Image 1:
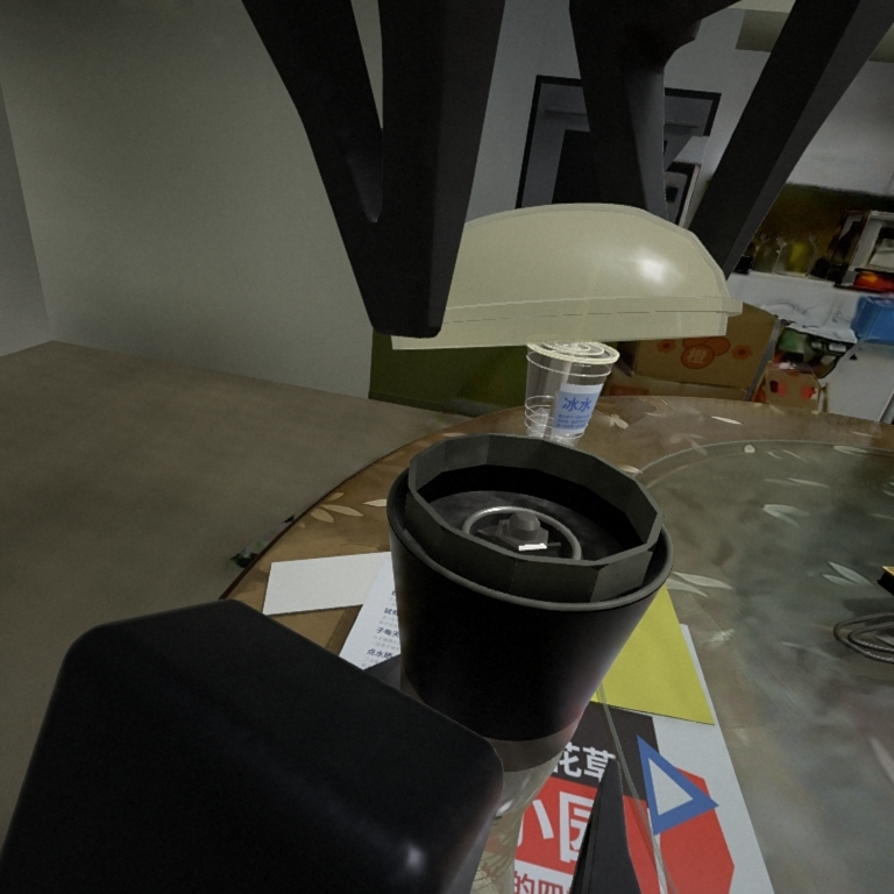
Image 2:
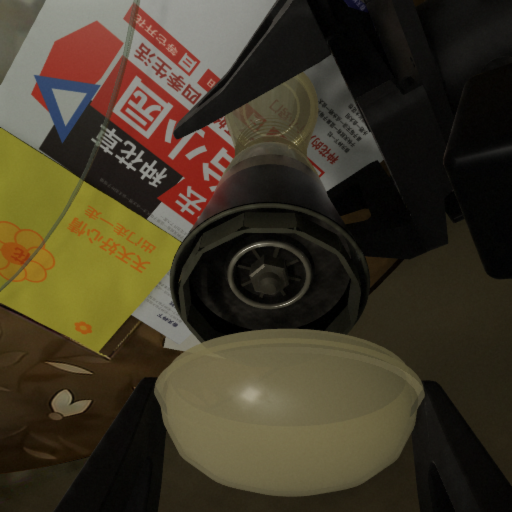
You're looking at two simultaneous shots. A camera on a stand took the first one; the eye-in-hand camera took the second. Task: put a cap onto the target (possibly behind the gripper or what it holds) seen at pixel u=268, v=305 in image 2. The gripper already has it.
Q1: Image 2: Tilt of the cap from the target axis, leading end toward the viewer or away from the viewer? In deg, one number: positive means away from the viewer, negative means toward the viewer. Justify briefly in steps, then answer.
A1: If it were straight, the cap would be seen about 50° from end-on
It's seen about 68° from end-on
Its back end leans 68 - 50 = 18° away from the viewer, so its leading end points toward the viewer
Final answer: -18
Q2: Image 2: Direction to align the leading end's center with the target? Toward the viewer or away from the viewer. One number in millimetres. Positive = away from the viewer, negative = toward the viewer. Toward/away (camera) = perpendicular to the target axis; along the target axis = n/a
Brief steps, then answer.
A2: Image 2: leading end at [286, 388], target at [268, 305]
Image 1: leading end at [549, 343], target at [533, 485]
Let g be the gap along the axis, d the offset away from image 2's camera, and s the offset to the right in image 2
s ≈ 4.3 mm
In image 2 it looks 18.6 mm out along the axis: 0.65 g + 0.76 d - 0.02 s = 18.6
In image 1 it looks 24.6 mm out along the axis: 0.89 g + 0.32 d - 0.34 s = 24.6
Solving: g = 29.5 mm, d = -0.7 mm
Final answer: 0.7
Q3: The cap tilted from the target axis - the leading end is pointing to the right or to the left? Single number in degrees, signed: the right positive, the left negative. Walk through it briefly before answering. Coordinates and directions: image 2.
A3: Leading end at [286, 388]
20 mm back along its center line: [288, 485]
If it were straight, that would be at [289, 472]
The difference has a component of 0.7 px to the left
At about 5.17 px/mm, that's 0.7 / 5.17 = 0.1 mm
Its back end leans asin(0.1 / 20) = 0° that way
Final answer: 0
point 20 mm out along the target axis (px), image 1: [553, 392]
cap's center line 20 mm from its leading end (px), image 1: [548, 220]
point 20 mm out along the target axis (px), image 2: [268, 358]
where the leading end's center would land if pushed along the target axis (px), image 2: [284, 303]
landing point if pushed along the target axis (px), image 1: [518, 490]
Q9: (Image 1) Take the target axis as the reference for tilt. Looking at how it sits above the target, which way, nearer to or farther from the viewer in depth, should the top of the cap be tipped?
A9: Toward the viewer
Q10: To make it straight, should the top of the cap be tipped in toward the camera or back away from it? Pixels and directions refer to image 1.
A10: It should be tipped 13 degrees in toward the camera.
